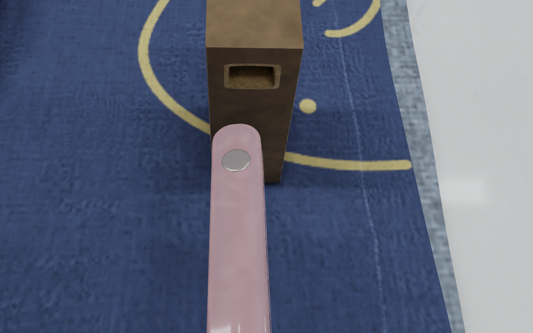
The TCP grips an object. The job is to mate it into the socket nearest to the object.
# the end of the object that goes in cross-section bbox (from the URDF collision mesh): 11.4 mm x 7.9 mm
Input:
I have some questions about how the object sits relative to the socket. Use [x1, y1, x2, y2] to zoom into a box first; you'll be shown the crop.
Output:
[150, 30, 420, 300]
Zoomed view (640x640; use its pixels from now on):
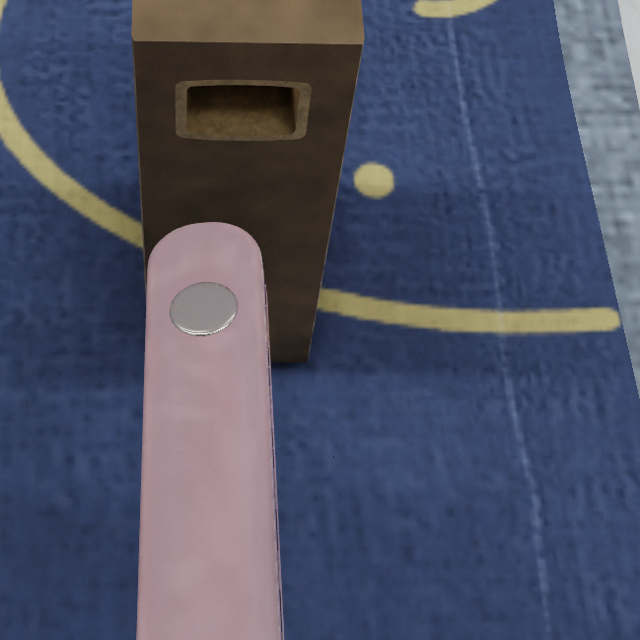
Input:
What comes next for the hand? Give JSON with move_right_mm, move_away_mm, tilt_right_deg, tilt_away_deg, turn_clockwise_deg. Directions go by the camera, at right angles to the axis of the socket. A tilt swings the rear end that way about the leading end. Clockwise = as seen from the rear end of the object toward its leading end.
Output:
{"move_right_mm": 3.9, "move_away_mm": 0.5, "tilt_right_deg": 0, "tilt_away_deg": 8, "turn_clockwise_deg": 8}
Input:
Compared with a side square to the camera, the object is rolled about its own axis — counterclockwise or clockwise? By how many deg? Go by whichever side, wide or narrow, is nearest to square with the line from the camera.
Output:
7 deg counterclockwise
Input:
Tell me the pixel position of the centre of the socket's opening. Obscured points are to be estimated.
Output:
(242, 111)
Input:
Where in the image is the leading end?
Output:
(207, 243)
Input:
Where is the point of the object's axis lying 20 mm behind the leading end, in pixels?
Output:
(209, 405)
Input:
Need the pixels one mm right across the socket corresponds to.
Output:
9.1
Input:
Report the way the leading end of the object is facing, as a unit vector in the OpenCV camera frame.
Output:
[-0.04, -0.79, 0.61]
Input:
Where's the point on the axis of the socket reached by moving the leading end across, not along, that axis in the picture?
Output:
(246, 245)
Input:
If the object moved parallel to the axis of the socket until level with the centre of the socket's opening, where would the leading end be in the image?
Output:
(206, 108)
